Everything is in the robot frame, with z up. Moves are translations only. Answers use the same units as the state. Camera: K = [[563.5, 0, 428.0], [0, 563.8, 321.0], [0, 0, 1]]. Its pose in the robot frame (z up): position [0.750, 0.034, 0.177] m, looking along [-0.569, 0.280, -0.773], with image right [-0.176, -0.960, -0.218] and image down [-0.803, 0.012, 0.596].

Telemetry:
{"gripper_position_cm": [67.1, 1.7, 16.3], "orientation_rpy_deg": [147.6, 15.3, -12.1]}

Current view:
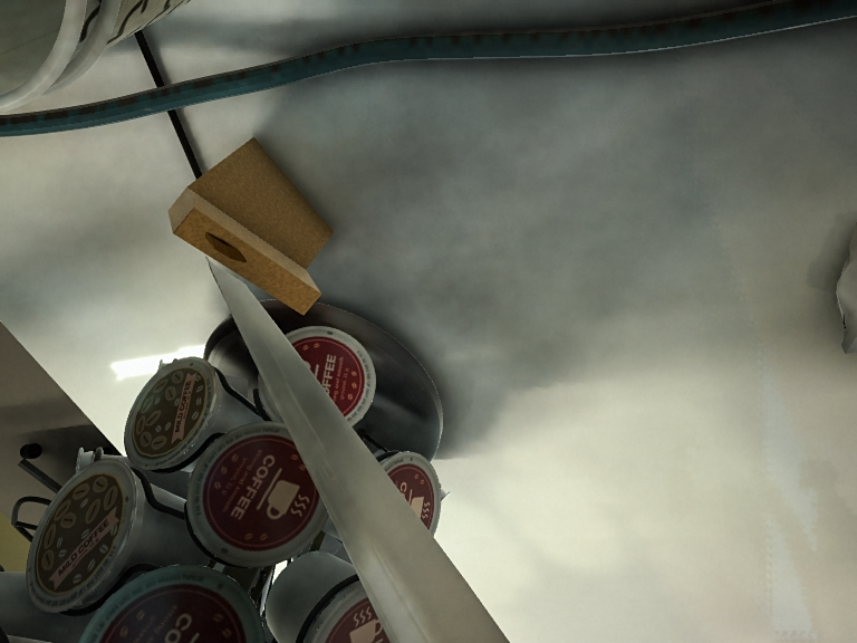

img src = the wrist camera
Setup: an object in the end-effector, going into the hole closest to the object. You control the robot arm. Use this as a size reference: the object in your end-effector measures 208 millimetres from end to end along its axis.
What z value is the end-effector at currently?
16.3
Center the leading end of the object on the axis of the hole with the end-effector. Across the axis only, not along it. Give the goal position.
[66.8, 1.5, 16.1]
